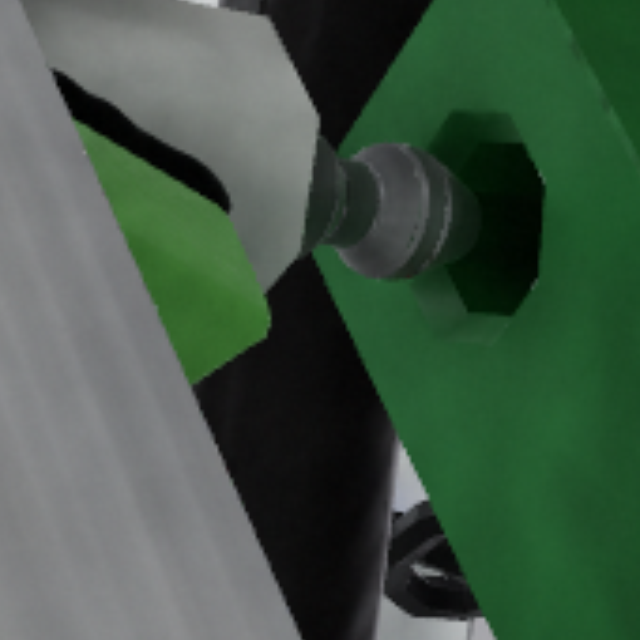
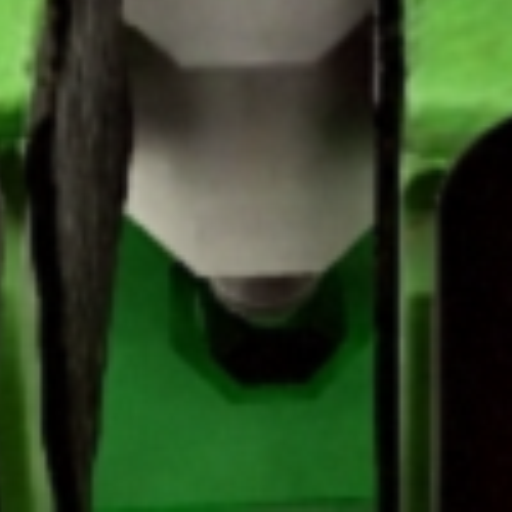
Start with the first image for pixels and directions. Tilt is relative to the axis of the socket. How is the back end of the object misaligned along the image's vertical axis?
Tilted up
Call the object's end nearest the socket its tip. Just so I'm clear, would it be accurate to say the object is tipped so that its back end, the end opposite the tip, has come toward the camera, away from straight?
Yes
